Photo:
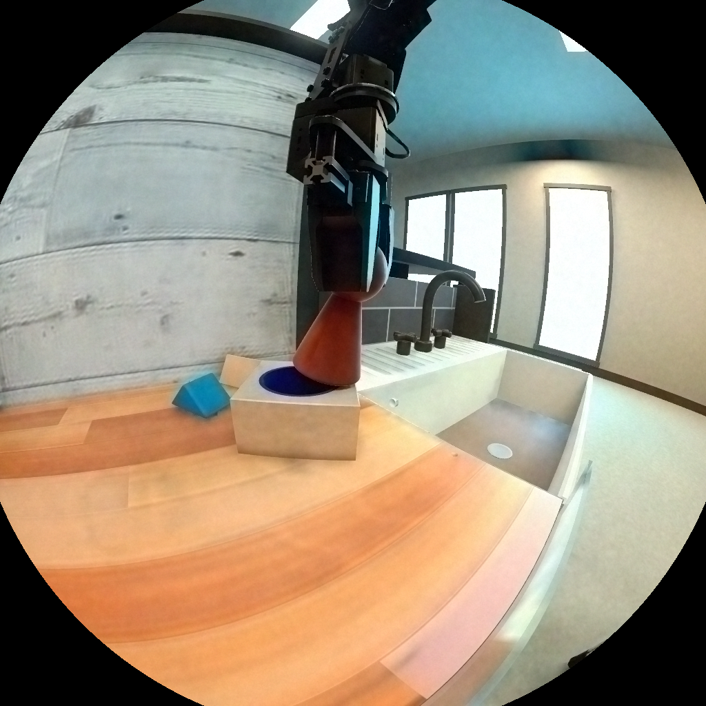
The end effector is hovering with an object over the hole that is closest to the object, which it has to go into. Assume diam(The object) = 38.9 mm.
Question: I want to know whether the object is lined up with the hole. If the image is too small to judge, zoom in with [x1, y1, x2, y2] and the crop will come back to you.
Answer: [210, 220, 400, 410]
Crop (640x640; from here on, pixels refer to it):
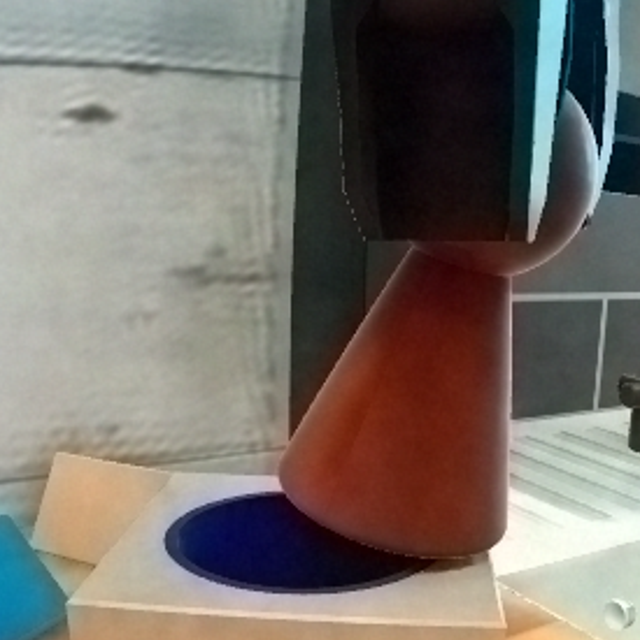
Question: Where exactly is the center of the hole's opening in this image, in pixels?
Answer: [304, 534]
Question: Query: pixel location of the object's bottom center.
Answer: [391, 499]
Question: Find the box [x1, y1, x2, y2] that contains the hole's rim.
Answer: [177, 494, 431, 588]
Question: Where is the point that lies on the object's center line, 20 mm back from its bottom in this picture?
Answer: [424, 388]
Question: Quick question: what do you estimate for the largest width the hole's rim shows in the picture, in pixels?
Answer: 255
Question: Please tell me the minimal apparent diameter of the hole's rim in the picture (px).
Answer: 94
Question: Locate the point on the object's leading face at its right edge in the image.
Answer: [503, 524]
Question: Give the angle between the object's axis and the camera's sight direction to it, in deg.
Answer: 66
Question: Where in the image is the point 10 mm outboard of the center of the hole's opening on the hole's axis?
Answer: [304, 476]
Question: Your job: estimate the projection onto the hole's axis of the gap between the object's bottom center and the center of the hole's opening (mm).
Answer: 5.3
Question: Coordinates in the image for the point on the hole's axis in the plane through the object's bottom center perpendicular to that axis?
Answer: [304, 503]
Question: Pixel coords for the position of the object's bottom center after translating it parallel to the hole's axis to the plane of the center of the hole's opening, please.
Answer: [390, 529]
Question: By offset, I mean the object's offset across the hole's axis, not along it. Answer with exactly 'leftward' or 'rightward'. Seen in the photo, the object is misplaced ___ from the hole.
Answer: rightward
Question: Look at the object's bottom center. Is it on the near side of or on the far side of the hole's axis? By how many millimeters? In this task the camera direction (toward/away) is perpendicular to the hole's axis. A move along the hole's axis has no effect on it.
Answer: 3.1 mm to the far side
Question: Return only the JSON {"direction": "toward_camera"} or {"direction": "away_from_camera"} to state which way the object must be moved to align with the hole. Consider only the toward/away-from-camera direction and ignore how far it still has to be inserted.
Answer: {"direction": "toward_camera"}
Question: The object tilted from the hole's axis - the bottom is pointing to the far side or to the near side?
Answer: far side
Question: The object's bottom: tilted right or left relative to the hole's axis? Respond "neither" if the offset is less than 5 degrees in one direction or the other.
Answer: left
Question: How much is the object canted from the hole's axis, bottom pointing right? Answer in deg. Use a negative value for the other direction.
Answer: -13
